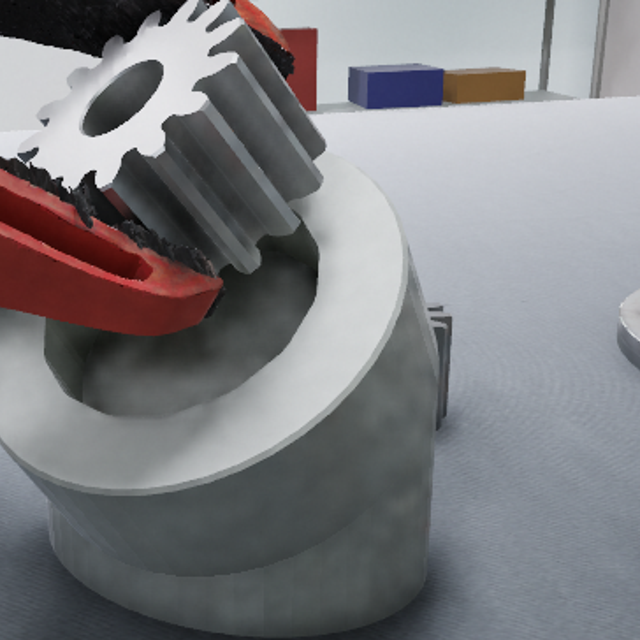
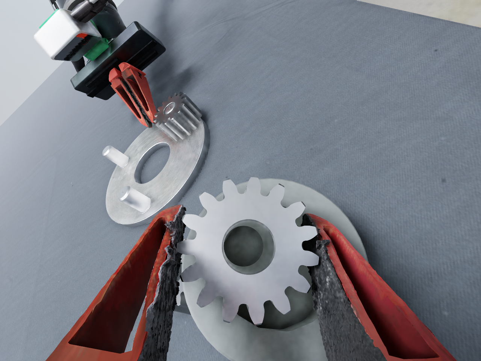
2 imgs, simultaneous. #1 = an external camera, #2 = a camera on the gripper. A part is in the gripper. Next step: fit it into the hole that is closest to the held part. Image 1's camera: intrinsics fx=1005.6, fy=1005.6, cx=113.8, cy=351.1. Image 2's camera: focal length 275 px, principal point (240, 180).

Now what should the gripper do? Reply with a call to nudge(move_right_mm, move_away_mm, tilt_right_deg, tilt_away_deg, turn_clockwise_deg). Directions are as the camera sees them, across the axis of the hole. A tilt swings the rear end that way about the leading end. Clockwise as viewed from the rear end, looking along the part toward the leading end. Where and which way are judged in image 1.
nudge(-11.5, -8.4, 11, -7, 0)
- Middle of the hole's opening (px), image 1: (175, 295)
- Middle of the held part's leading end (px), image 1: (210, 209)
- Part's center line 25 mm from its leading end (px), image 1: (121, 99)
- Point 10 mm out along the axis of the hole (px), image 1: (151, 253)
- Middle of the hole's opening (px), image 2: (276, 262)
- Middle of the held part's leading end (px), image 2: (243, 245)
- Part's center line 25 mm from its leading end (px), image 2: (248, 246)
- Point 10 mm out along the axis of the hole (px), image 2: (281, 257)
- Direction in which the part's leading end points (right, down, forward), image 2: [-0.05, 0.22, 0.97]
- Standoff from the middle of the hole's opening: 5.5 mm
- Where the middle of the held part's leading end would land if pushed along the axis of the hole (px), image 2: (242, 249)
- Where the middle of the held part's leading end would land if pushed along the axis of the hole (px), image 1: (221, 232)
